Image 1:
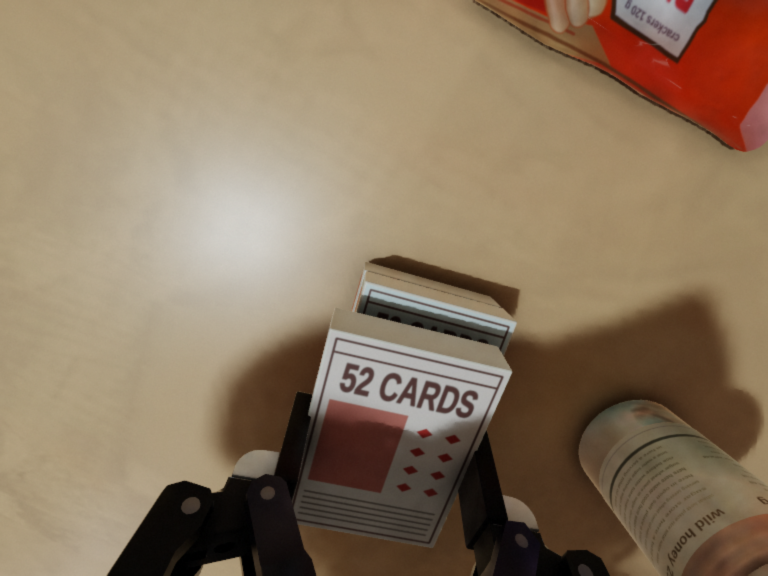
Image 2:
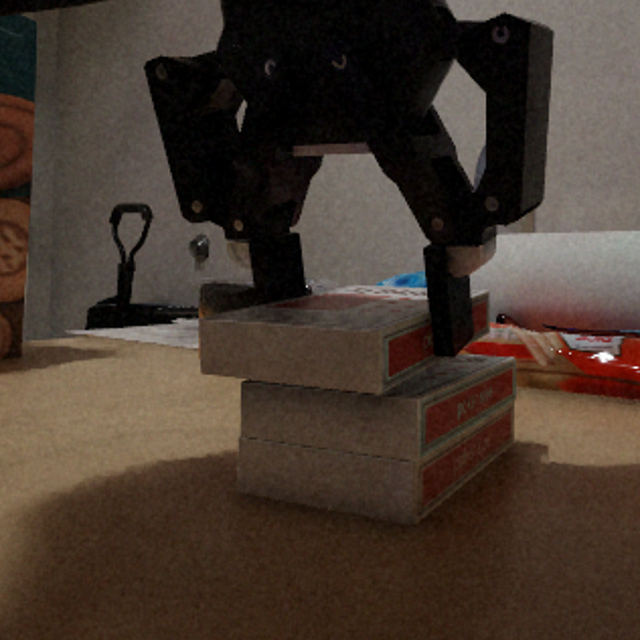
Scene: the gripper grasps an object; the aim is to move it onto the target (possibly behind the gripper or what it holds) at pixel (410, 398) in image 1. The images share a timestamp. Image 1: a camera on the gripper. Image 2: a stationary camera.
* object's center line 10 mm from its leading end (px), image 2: x=363, y=324
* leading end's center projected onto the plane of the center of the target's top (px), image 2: x=364, y=369
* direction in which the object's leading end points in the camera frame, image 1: [-0.02, -0.35, 0.94]
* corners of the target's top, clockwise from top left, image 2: x=238, y=380, x=382, y=347, x=517, y=357, x=418, y=399
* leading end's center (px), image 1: x=386, y=420
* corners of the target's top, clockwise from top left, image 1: x=364, y=279, x=519, y=321, x=448, y=498, x=310, y=468
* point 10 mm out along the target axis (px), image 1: x=412, y=411
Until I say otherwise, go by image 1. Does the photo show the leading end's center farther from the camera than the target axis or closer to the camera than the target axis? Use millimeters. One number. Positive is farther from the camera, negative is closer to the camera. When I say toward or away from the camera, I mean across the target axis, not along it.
5.2
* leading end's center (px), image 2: x=364, y=351
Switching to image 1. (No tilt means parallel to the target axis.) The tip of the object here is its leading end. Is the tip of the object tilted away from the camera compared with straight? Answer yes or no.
no
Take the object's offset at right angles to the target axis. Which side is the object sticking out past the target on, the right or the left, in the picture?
left
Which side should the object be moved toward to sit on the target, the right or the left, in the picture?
right
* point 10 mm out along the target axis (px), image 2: x=396, y=340
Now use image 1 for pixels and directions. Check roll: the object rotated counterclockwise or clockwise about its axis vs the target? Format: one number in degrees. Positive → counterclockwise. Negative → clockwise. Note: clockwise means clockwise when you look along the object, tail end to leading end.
1
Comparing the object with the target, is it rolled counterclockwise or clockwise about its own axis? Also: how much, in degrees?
1 degree counterclockwise
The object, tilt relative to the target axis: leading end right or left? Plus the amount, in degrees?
1 degree right
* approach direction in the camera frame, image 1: [-0.03, -0.26, 0.96]
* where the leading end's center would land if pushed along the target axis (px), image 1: x=386, y=411
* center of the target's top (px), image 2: x=396, y=367
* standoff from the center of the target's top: 6.5 mm
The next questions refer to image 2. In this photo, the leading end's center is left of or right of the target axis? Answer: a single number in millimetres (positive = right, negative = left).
-11.6
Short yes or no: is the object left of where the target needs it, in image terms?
Yes
